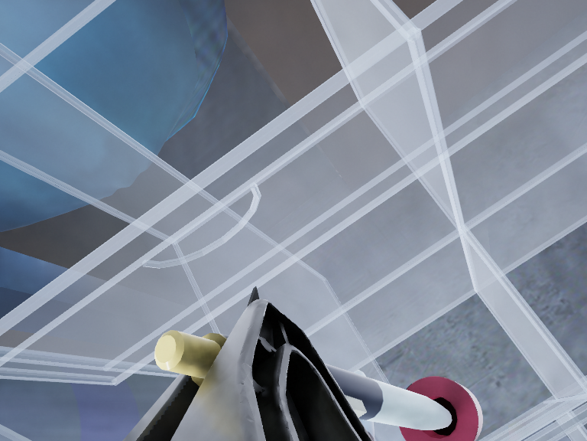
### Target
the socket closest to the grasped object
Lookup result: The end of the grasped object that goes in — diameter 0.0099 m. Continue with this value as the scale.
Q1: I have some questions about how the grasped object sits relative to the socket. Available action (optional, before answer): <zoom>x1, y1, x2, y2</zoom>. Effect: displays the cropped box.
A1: <zoom>390, 341, 490, 441</zoom>
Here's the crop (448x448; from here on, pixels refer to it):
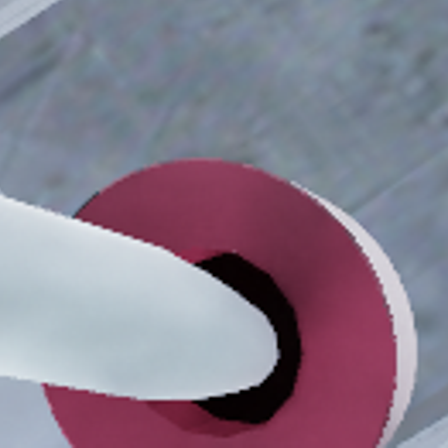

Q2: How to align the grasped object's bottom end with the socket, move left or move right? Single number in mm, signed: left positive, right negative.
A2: 4.1

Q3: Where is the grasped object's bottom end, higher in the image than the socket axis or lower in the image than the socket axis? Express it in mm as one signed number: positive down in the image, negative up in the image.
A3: 0.8

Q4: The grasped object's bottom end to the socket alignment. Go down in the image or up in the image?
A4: Up

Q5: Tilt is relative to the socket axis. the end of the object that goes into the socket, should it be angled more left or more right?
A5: left

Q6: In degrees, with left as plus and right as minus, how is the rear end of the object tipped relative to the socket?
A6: +11°

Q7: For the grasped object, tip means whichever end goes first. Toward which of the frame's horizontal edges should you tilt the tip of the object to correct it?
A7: Toward the top edge

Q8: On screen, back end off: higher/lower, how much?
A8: Higher, 5°

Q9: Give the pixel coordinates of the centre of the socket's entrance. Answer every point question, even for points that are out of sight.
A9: (209, 341)

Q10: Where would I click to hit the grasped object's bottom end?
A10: (262, 351)

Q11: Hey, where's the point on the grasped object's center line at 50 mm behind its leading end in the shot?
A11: (32, 292)

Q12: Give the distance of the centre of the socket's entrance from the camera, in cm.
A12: 21.8 cm

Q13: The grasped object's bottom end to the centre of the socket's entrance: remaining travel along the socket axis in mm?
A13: Hard to tell from nearly end-on: about 0 to 5 mm. A look from the side would settle it.

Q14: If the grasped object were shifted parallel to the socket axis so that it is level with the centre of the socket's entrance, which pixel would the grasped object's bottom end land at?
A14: (263, 351)

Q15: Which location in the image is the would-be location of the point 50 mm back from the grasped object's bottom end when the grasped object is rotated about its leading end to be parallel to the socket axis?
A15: (187, 365)
